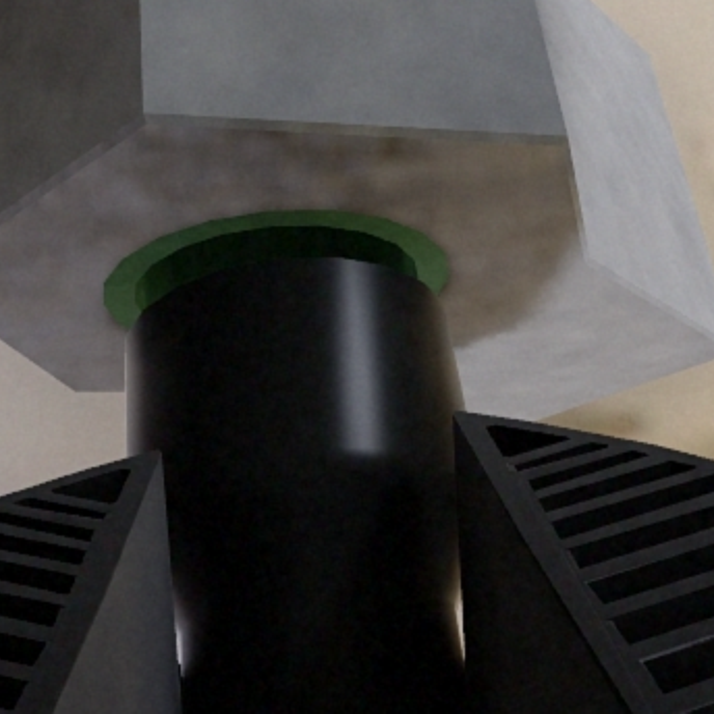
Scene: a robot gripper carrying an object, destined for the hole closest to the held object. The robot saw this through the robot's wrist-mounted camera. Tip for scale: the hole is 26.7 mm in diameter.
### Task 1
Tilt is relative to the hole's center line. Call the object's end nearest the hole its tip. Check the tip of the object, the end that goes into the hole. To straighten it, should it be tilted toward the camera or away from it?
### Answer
Toward the camera
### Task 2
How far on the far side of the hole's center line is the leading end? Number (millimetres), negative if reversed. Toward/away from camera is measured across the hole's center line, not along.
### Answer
-13.1
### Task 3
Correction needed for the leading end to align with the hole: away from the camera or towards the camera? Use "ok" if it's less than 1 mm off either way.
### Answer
away
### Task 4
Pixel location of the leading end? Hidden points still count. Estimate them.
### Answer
(286, 343)
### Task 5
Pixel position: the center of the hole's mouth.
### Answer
(276, 290)
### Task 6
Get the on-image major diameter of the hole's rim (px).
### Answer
283 px
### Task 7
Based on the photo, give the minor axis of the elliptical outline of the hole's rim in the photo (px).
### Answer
114 px
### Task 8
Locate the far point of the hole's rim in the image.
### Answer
(281, 342)
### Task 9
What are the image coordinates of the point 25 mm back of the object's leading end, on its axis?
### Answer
(323, 673)
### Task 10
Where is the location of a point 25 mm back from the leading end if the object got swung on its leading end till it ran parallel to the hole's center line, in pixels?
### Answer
(317, 681)
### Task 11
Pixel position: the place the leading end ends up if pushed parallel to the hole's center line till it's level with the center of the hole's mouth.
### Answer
(276, 228)
